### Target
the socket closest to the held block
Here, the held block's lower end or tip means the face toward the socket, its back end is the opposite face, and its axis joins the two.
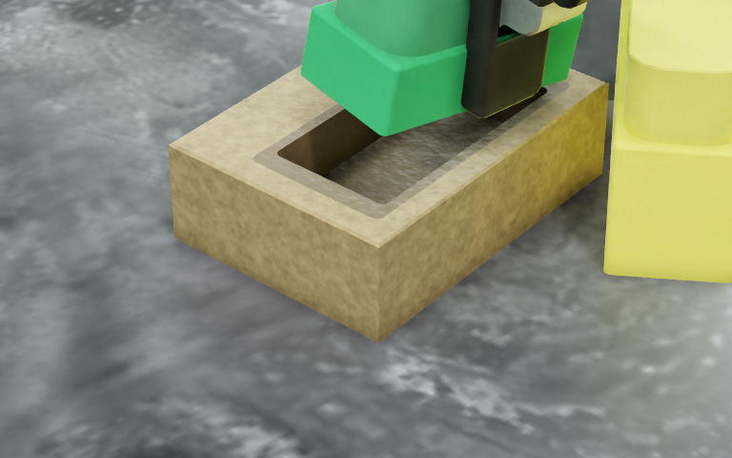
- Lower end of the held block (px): (436, 75)
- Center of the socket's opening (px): (415, 121)
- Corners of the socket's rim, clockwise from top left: (273, 153), (443, 45), (550, 90), (383, 205)
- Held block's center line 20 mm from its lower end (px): (452, 4)
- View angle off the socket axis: 58°
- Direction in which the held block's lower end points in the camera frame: [-0.17, 0.81, 0.56]
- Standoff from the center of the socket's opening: 10.6 mm
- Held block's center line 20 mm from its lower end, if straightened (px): (437, 4)
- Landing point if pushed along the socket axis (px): (435, 112)

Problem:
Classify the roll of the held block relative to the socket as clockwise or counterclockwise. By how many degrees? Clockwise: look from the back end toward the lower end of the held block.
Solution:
Clockwise, 9°

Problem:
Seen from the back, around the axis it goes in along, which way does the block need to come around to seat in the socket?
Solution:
Counterclockwise

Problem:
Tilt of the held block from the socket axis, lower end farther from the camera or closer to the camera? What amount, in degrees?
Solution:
Closer, 1°

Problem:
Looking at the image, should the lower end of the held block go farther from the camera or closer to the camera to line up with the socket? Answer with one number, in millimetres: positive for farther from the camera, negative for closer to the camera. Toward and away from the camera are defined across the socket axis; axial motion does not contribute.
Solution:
-4.2

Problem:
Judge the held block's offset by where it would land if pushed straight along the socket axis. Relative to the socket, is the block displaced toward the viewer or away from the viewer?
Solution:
Away from the viewer
